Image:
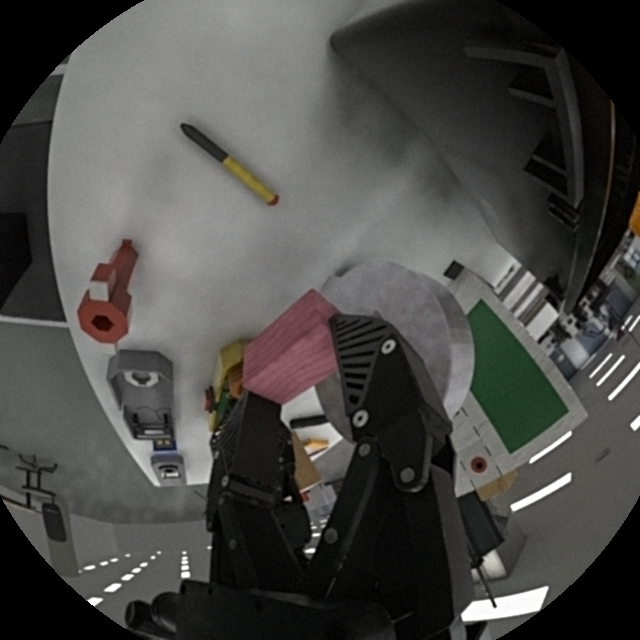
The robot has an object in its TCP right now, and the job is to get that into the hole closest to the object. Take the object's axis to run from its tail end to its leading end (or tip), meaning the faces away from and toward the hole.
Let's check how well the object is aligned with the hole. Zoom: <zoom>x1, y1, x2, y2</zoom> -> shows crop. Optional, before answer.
<zoom>240, 240, 440, 440</zoom>
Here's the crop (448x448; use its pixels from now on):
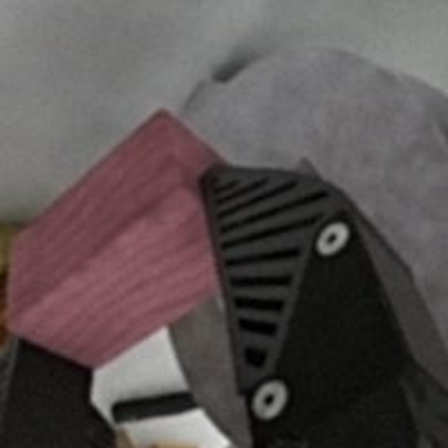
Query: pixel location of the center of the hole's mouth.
(275, 263)
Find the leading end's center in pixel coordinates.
(168, 274)
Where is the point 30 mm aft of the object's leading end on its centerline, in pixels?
(90, 226)
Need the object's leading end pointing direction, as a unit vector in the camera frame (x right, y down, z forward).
[0.66, 0.51, 0.56]
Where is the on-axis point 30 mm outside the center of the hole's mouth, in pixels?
(202, 265)
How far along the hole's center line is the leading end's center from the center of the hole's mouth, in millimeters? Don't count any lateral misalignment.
40.9 mm
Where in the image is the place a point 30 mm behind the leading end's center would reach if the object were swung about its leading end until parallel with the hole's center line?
(72, 275)
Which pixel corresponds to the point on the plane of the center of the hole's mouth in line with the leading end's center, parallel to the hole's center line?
(272, 271)
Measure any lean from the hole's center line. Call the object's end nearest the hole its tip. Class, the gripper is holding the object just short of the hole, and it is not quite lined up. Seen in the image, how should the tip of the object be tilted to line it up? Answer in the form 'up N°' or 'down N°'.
up 25°
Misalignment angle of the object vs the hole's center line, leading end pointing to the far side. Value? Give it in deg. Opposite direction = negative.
10
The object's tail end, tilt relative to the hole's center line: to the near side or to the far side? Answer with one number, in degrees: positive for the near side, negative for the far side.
10
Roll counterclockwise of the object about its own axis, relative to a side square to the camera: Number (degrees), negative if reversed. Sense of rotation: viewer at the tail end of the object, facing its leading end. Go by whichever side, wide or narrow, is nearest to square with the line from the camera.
-34
